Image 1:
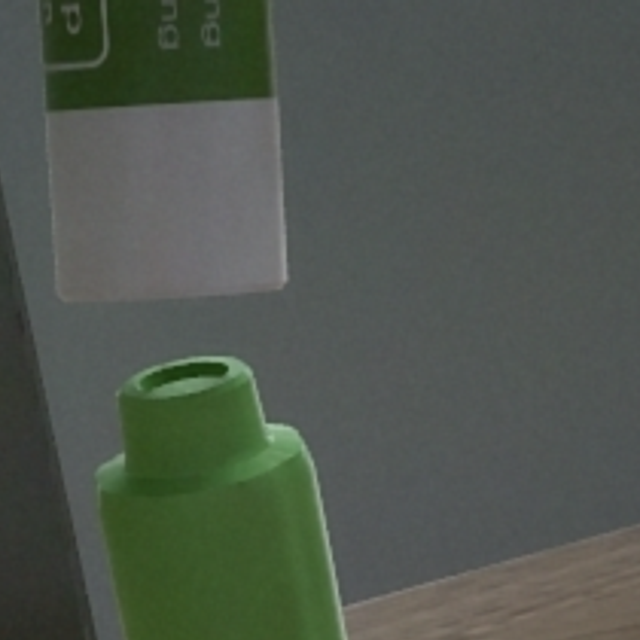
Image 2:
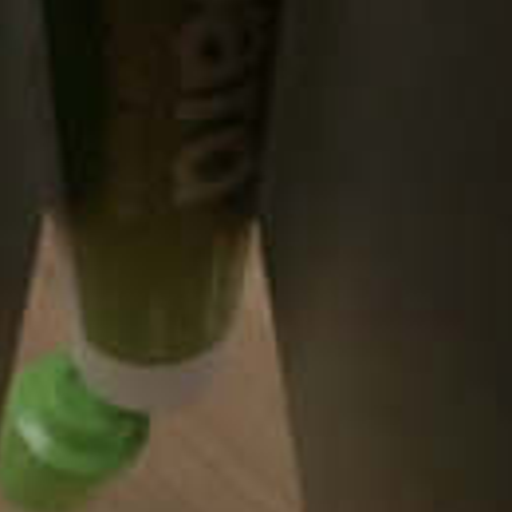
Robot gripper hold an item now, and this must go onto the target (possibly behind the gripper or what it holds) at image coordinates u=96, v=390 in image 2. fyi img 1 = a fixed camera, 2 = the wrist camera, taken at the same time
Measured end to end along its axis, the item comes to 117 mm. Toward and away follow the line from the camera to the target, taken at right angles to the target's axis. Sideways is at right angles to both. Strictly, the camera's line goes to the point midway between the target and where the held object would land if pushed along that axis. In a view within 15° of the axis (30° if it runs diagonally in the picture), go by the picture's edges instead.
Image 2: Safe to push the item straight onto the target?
Not yet. Tilt the item's top 13 degrees right and 8 degrees away from the camera, pivoting on its lower end. Shift the item 2 mm left and 5 mm towards the camera. Then push it straight on.

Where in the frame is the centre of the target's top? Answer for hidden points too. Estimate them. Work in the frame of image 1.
(182, 377)

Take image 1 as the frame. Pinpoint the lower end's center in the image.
(173, 295)

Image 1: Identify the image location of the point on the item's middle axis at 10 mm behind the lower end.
(164, 160)

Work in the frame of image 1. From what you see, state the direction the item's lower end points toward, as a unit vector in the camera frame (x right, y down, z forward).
[0.06, 0.99, 0.11]

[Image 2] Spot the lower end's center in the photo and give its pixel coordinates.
(152, 343)

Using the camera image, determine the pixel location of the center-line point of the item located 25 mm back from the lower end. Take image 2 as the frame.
(152, 231)

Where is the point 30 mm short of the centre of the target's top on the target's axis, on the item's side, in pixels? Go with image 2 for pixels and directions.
(174, 274)

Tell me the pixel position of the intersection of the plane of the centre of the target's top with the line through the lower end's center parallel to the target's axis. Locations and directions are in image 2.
(133, 369)

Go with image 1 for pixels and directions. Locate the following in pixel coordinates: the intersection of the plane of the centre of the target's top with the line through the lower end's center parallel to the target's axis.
(193, 395)

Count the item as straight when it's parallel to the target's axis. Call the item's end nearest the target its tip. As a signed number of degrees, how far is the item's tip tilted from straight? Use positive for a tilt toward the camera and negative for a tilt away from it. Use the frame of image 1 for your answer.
+14°

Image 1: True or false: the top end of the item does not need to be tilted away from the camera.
True
